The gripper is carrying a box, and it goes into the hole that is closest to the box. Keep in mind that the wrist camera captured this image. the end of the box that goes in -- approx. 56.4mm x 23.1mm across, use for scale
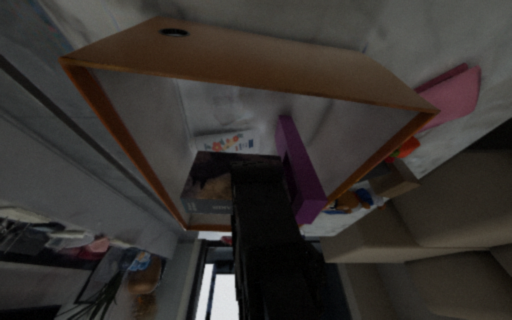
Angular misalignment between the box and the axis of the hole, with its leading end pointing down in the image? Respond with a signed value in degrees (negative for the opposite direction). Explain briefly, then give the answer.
Leading end at (282, 182)
50 mm back along its center line: (231, 180)
If it were straight, that would be at (231, 179)
The difference has a component of 0.8 px down in the image
At about 1.06 px/mm, that's 0.8 / 1.06 = 0.8 mm
Its back end leans asin(0.8 / 50) = 1° that way, so its leading end points up in the image
Answer: -1

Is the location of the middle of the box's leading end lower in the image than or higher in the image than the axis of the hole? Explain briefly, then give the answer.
Leading end at (282, 182), hole at (288, 176)
Gap along the axis ≈ 6.4 mm
Pushed straight in, it lands at (289, 183)
Its miss has a component of 7.2 px down in the image
Scale that way ≈ 1.0 px/mm
Offset = 7.2 / 1.0 = 7.2 mm
Answer: lower

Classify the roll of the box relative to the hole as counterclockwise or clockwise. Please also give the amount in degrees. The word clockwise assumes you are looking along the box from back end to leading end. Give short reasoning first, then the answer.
Across its leading end, its midline runs from (278, 163) to (288, 209)
Matched to the hole, that would run from (278, 163) to (288, 208)
So it's rolled about 2° clockwise
Answer: clockwise, 2 degrees
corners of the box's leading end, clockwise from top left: (280, 155), (291, 201), (284, 215), (276, 170)
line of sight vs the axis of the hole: 73 degrees
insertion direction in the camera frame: [0.99, 0.07, 0.08]
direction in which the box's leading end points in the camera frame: [0.99, 0.06, 0.10]
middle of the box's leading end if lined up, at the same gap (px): (282, 175)
